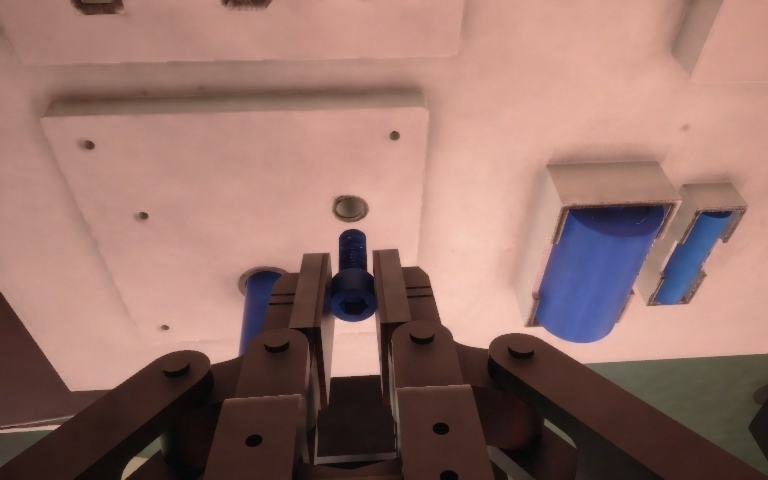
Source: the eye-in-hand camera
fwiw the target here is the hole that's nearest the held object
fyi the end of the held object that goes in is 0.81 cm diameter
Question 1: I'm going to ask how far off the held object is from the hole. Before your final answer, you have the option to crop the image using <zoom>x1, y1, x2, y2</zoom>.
<zoom>200, 100, 440, 340</zoom>
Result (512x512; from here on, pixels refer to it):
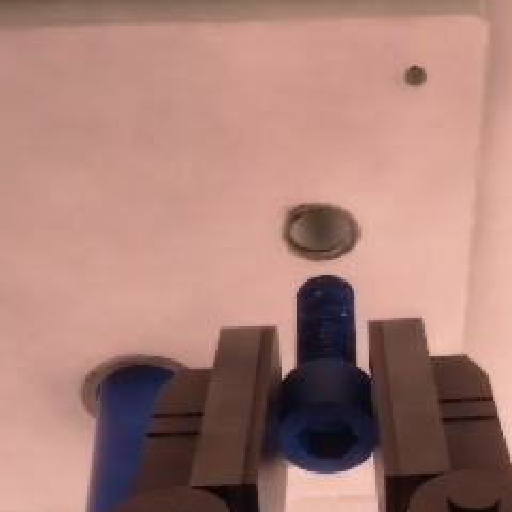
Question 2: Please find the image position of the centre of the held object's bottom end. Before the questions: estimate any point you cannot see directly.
[325, 295]
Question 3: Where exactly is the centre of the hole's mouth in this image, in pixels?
[319, 232]
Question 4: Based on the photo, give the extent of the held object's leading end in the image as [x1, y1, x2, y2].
[295, 272, 354, 318]
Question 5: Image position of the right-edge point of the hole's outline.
[347, 231]
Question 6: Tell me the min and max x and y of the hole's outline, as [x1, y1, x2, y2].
[291, 211, 347, 253]
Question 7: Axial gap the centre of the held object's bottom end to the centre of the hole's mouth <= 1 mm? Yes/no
no
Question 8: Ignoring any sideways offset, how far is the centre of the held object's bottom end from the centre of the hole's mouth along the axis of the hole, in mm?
23 mm
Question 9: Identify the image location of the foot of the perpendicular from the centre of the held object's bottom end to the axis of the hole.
[324, 341]
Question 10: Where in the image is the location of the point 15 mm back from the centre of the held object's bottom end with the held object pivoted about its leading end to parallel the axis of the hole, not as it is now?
[329, 377]
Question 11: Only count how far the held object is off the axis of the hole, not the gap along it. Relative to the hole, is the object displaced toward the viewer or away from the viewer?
Toward the viewer
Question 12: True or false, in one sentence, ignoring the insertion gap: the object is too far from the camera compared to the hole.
False, it is not too far from the camera.
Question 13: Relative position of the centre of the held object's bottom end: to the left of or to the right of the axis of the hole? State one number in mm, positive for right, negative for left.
0
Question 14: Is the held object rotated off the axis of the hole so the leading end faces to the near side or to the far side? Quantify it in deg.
7° to the far side
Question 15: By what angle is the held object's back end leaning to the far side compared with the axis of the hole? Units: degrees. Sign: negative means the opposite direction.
-7
